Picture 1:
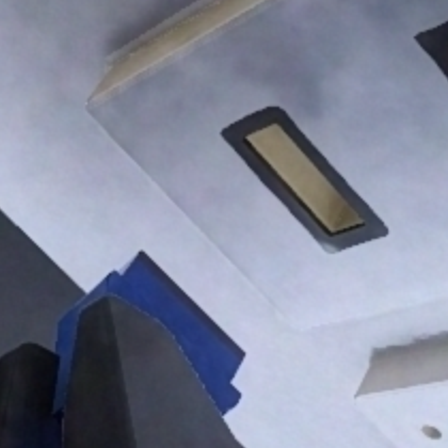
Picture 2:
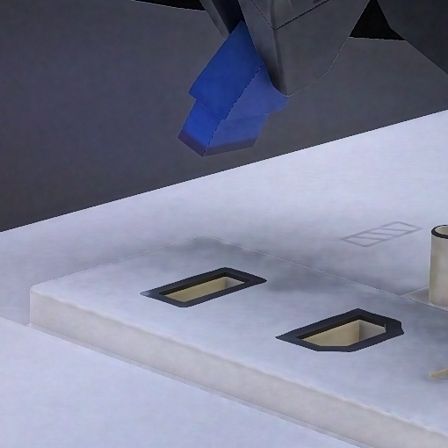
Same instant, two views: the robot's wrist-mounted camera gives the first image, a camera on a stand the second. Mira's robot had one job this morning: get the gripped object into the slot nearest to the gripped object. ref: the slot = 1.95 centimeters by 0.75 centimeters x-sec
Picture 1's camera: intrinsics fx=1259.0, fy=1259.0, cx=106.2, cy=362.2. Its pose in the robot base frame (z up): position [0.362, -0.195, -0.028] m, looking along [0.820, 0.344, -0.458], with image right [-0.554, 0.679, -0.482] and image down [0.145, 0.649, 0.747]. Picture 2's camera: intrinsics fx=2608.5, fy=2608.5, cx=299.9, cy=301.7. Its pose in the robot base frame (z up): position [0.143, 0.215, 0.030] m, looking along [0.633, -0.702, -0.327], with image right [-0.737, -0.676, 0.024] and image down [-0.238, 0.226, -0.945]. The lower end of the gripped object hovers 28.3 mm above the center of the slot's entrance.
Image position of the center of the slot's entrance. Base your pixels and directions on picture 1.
x=303, y=182
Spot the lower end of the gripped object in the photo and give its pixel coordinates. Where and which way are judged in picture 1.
x=177, y=316
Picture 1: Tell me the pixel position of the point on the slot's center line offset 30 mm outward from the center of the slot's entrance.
x=204, y=347
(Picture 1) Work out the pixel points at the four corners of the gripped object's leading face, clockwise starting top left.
x=108, y=279, x=141, y=249, x=247, y=353, x=211, y=381
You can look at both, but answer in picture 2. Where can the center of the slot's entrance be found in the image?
x=205, y=286
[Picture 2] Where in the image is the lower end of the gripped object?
x=215, y=142
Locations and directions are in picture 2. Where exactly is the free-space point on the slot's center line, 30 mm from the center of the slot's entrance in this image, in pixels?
x=206, y=140
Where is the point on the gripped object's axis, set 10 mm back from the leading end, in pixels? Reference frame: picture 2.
x=237, y=99
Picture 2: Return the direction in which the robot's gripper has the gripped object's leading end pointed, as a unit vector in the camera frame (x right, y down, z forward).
[-0.43, 0.80, 0.41]
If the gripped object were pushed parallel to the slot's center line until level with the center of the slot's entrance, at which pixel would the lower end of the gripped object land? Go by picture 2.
x=213, y=279
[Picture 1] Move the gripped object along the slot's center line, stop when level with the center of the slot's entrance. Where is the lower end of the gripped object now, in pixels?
x=273, y=163
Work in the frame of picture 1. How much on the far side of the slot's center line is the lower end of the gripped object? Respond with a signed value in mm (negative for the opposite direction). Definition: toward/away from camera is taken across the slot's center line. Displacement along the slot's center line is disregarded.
-0.2
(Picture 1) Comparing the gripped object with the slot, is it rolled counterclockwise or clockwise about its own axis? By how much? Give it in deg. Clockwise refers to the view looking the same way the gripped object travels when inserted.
9.7° counterclockwise
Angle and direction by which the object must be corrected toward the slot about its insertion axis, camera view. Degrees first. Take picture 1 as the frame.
9.7° clockwise
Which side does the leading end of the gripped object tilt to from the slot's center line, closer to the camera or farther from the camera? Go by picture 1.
farther
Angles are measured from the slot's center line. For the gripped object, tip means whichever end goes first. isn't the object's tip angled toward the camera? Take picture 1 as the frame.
no
